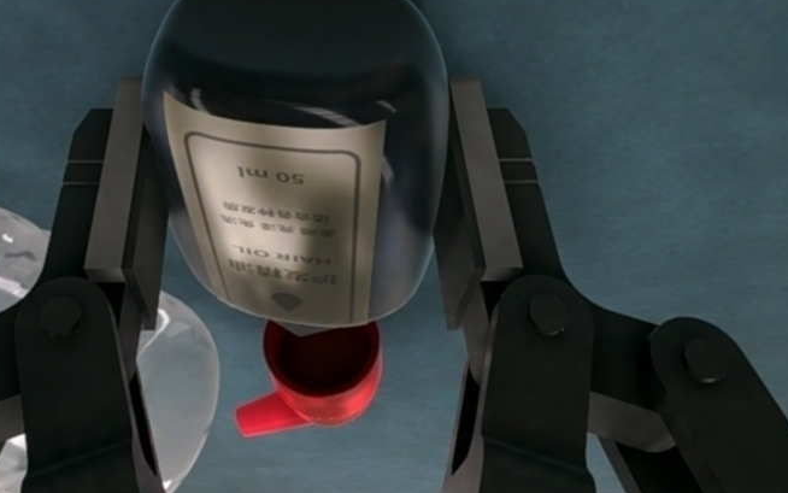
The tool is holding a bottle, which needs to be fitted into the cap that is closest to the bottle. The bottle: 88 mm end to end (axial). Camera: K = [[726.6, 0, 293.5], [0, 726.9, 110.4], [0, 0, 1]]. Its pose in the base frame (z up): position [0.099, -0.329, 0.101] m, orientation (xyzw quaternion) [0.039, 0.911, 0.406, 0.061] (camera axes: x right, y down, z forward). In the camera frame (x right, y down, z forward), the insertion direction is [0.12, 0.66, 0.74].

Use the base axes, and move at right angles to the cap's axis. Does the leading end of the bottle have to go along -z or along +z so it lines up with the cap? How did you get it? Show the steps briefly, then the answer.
Move right ≈ 0.0 mm, along [-0.97, 0.00, -0.26]
Move to the far side ≈ -1.6 mm, along [0.26, -0.01, -0.97]
z: 0.0 × -0.26 + -1.6 × -0.97 = 1.6 mm
Final answer: +z
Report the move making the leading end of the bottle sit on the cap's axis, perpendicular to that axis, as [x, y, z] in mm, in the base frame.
[-0.5, 0.0, 1.6]
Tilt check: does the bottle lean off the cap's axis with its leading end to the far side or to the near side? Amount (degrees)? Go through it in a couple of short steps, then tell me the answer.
If it were straight, the bottle would be seen about 29° from end-on
It's seen about 24° from end-on
Its tail end leans 29 - 24 = 5° to the near side, so its leading end points to the far side
Final answer: Far side, 5°
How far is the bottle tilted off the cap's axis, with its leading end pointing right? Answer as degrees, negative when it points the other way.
-4
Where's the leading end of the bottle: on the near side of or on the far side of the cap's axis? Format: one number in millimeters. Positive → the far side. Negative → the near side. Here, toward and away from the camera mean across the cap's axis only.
+1.6
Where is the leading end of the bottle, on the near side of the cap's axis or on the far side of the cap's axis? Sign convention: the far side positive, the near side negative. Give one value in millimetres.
+1.6
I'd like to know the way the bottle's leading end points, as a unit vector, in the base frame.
[0.08, 0.99, -0.08]
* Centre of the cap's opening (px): (320, 338)
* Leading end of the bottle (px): (308, 283)
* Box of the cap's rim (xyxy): [269, 291, 371, 389]
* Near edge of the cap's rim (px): (332, 389)
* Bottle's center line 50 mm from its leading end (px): (300, 170)
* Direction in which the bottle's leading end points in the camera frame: [0.05, 0.60, 0.80]
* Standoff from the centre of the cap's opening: 27.5 mm
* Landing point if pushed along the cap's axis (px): (319, 332)
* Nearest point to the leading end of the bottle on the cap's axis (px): (309, 289)
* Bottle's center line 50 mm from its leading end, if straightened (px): (279, 156)
